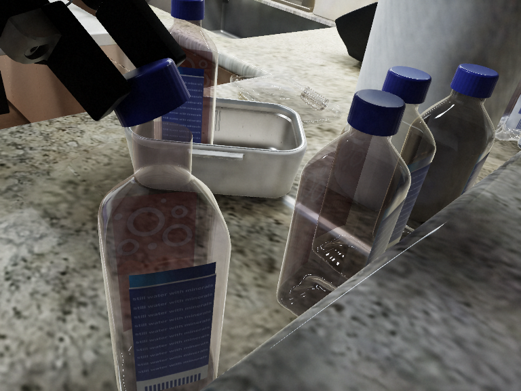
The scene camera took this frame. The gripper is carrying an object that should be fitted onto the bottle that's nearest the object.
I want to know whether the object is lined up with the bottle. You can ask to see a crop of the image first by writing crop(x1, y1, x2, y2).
crop(60, 50, 210, 200)
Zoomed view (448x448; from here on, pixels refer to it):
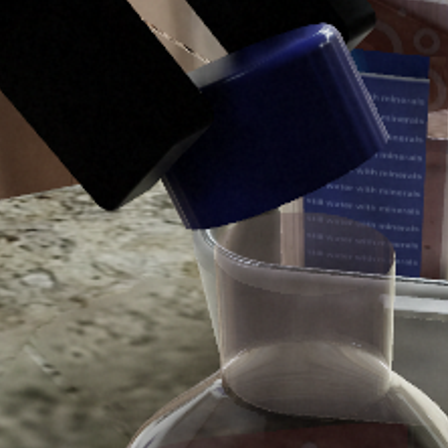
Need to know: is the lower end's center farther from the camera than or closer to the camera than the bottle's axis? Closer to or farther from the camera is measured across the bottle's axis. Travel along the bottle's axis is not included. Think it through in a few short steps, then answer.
Lower end at (287,179), bottle at (305,251)
Gap along the axis ≈ 10.6 mm
Pushed straight on, it lands at (288,247)
Its miss has a component of 3.7 px farther from the camera
Scale that way ≈ 3.22 px/mm
Offset = 3.7 / 3.22 = 1.1 mm
Final answer: farther
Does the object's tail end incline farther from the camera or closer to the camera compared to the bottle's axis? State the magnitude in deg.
13 degrees farther
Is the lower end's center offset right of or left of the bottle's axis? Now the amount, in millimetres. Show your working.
Lower end at (287,179), bottle at (305,251)
Gap along the axis ≈ 10.6 mm
Pushed straight on, it lands at (288,247)
Its miss has a component of 17.4 px left
Scale that way ≈ 7.1 px/mm
Offset = 17.4 / 7.1 = 2.5 mm
Final answer: 2.5 mm left
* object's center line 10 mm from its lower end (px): (253,111)
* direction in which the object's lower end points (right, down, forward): [0.34, 0.83, 0.44]
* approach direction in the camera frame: [-0.12, 0.82, 0.57]
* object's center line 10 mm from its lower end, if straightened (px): (285,110)
